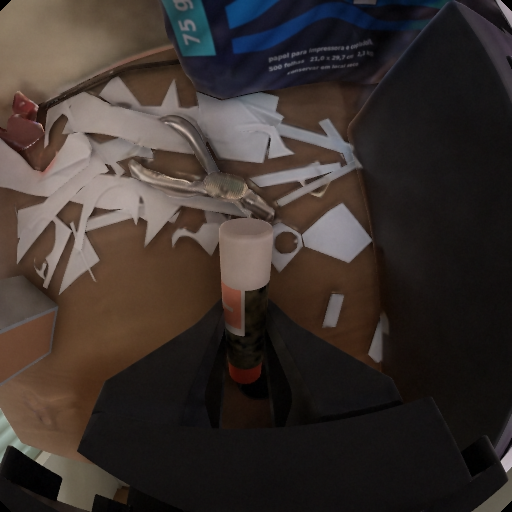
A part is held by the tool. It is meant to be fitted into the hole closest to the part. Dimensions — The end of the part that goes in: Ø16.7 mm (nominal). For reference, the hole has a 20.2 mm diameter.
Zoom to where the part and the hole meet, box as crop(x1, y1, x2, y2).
crop(170, 250, 320, 400)
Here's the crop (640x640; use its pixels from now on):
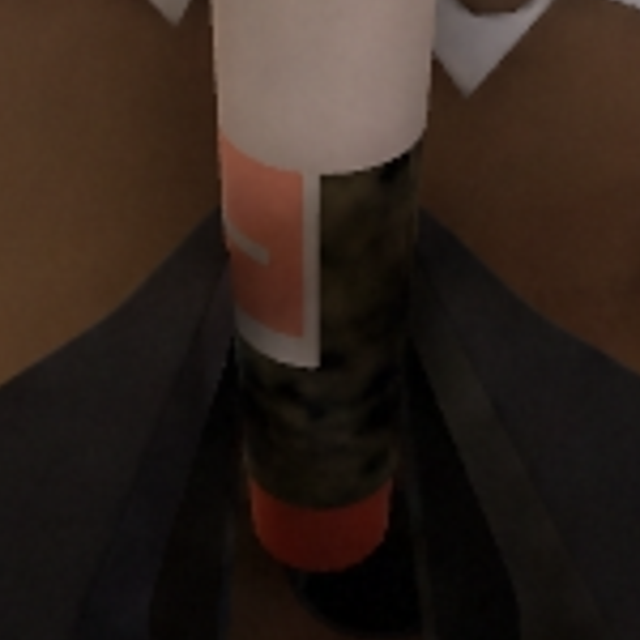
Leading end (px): (320, 519)
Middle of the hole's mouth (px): (377, 560)
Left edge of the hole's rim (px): (294, 557)
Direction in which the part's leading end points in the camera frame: [-0.03, 0.88, 0.48]
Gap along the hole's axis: 1 mm
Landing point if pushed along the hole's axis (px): (320, 523)

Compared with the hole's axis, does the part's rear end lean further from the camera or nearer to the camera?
Further

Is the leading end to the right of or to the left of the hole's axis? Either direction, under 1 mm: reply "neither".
Left

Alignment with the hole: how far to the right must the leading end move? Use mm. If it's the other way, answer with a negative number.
7

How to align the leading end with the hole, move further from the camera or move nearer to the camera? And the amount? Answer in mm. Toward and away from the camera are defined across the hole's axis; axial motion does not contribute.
5 mm nearer

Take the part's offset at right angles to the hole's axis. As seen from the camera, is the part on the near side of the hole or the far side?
far
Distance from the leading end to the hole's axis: 9 mm
